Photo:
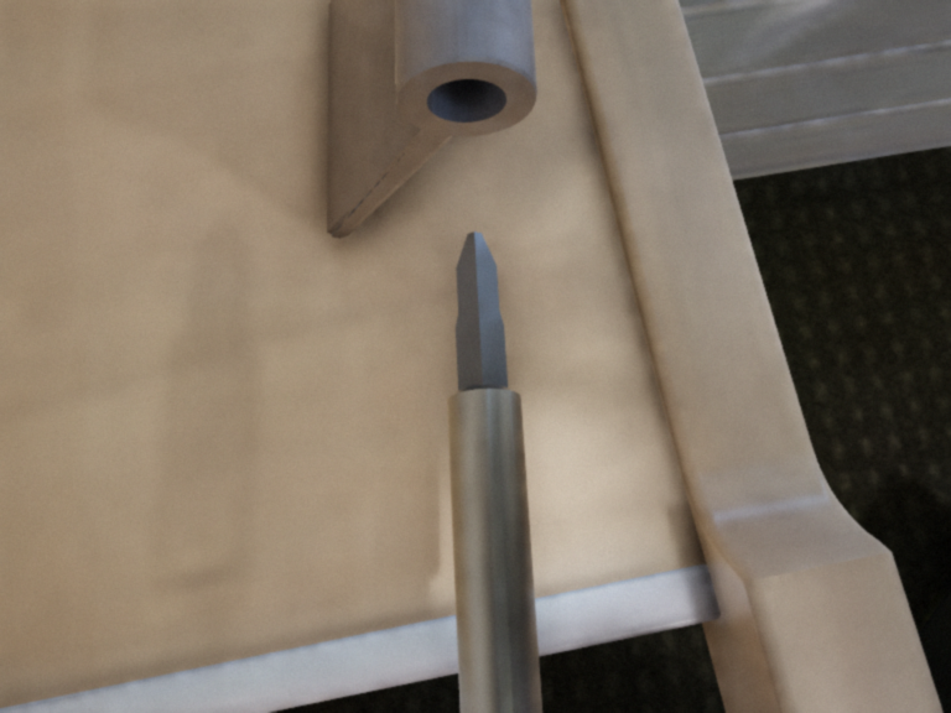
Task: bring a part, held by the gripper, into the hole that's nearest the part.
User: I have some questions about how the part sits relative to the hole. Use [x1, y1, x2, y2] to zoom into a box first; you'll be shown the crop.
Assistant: [210, 60, 730, 580]
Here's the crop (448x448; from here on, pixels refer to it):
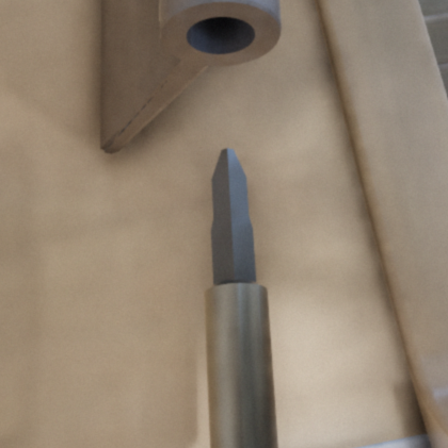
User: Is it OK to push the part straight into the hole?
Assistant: Not yet. Move the part 8 mm nearer to the camera. Then slide it straight in.
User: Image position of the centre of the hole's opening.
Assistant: (220, 36)
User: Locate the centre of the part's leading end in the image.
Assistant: (227, 151)
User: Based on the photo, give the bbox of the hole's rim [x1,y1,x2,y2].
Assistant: [186, 17, 255, 54]
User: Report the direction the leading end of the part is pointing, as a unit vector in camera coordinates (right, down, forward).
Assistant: [-0.05, -0.95, 0.32]
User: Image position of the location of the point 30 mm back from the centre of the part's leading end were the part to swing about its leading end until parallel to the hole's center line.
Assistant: (235, 352)
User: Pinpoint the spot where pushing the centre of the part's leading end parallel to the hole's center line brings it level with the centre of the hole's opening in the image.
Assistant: (224, 63)
